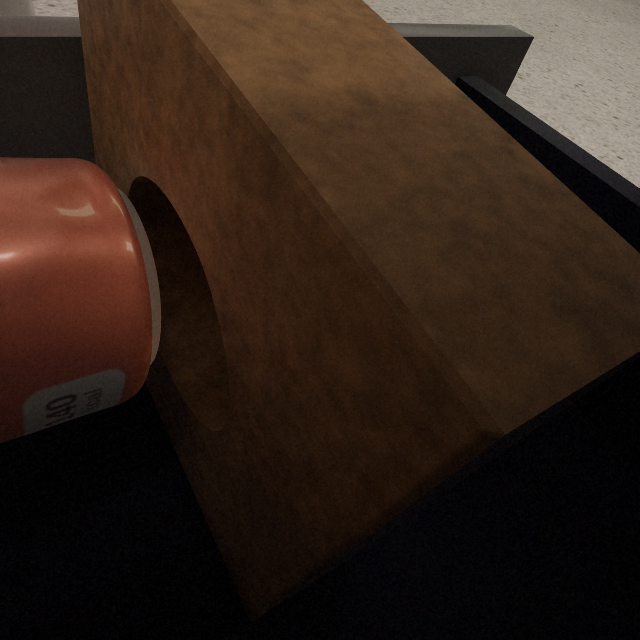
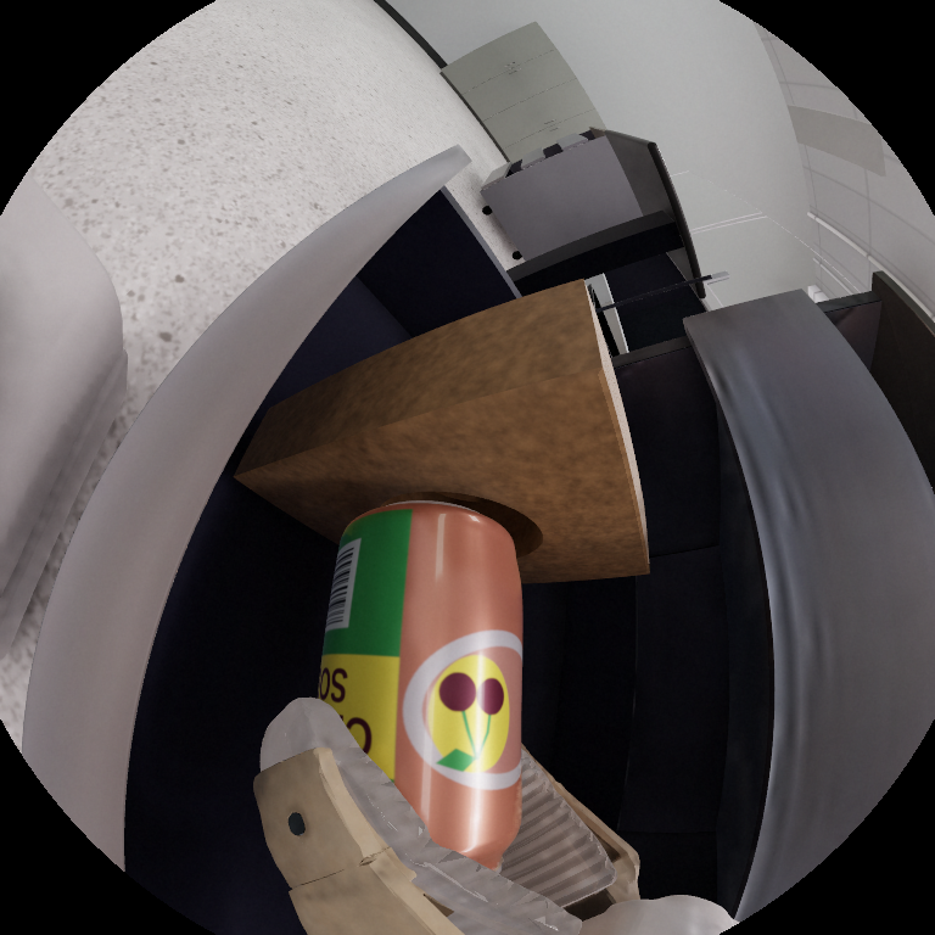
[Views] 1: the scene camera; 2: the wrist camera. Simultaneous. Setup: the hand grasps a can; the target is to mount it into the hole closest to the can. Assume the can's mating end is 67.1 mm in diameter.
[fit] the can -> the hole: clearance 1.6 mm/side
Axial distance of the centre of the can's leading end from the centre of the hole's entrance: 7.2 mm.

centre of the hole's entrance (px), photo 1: (172, 307)
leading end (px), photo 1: (126, 279)
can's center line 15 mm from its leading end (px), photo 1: (68, 288)
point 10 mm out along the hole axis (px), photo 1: (135, 318)
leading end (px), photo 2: (430, 534)
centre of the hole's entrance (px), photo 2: (459, 533)
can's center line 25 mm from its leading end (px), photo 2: (426, 596)
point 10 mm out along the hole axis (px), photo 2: (455, 555)
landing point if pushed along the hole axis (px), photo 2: (433, 518)
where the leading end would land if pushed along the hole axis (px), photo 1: (151, 273)
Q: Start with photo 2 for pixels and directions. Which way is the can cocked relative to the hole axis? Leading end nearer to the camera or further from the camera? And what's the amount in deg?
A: 5° further
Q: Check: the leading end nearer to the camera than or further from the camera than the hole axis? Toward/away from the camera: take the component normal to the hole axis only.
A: nearer
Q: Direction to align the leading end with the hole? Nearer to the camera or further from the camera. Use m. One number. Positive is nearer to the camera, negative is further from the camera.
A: -0.0109
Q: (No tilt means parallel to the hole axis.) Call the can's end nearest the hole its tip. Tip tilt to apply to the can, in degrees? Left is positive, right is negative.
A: -7°
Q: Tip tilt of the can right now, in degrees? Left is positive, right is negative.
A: +7°
